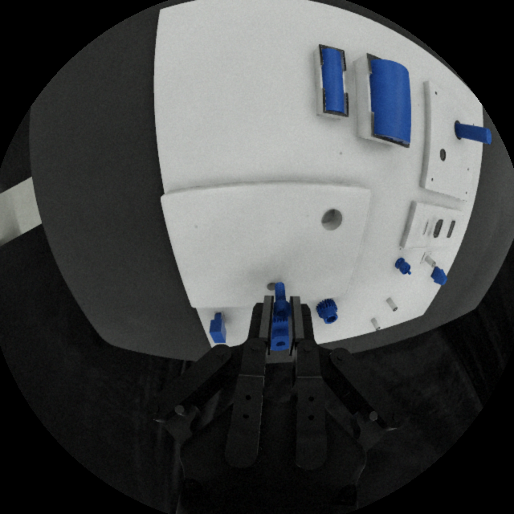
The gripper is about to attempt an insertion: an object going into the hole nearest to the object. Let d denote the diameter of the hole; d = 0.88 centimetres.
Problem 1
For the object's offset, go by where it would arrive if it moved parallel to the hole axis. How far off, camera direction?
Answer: 2.8 mm too close to the camera.
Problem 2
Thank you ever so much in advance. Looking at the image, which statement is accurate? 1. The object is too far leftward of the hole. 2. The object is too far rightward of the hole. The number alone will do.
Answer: 2
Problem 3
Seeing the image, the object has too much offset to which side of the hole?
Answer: The right
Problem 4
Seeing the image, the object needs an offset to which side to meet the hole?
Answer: The left
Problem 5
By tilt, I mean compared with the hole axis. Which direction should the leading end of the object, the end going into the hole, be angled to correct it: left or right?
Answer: left
